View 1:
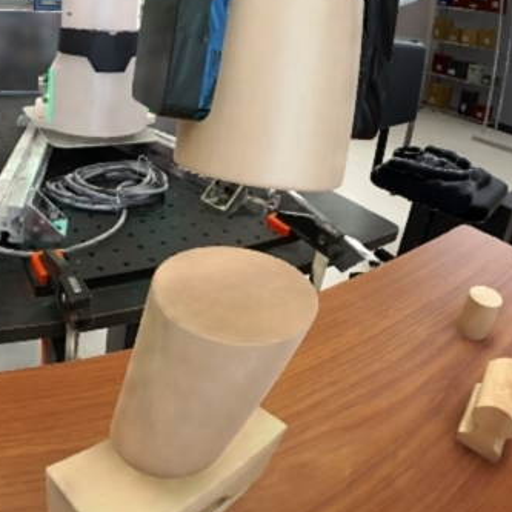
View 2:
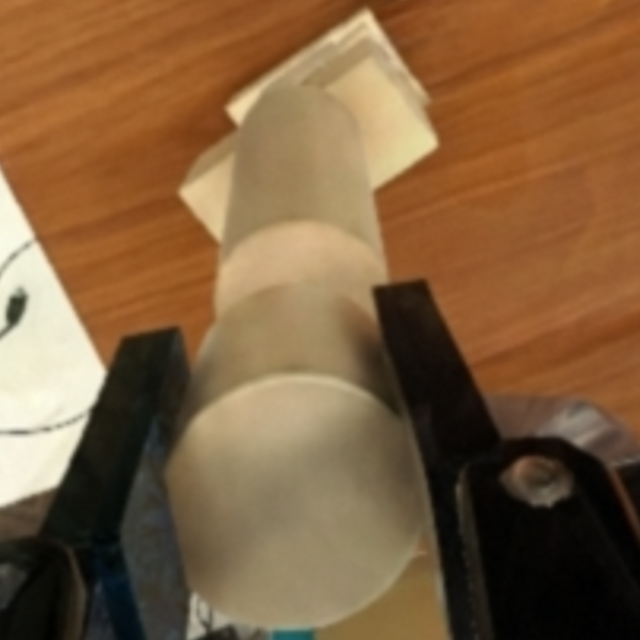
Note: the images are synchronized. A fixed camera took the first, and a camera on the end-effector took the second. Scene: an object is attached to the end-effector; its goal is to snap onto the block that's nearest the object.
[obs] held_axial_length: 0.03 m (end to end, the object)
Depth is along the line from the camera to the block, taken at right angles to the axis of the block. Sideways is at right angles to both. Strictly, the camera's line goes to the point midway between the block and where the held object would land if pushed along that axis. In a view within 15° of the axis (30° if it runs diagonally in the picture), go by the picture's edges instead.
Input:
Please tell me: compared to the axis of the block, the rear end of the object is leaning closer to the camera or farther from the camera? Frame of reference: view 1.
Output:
Farther
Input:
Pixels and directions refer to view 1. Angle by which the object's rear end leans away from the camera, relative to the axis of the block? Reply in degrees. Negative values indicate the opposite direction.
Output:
11
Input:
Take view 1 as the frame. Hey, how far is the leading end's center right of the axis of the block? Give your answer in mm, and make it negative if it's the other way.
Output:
-0.3
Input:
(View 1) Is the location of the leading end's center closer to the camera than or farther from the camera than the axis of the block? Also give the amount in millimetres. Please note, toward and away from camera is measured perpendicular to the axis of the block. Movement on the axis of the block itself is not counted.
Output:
Farther, 0.6 mm
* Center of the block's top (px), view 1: (236, 286)
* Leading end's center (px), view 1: (257, 172)
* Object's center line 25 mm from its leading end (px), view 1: (277, 20)
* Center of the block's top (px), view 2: (302, 304)
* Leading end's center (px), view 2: (293, 377)
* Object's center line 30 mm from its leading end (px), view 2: (293, 504)
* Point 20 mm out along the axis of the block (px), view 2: (295, 372)
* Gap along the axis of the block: 22.3 mm
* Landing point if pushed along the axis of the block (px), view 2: (301, 300)
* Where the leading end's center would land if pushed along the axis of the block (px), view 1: (235, 284)
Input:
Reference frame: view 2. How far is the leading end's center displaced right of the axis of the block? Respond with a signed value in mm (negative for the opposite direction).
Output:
-0.1
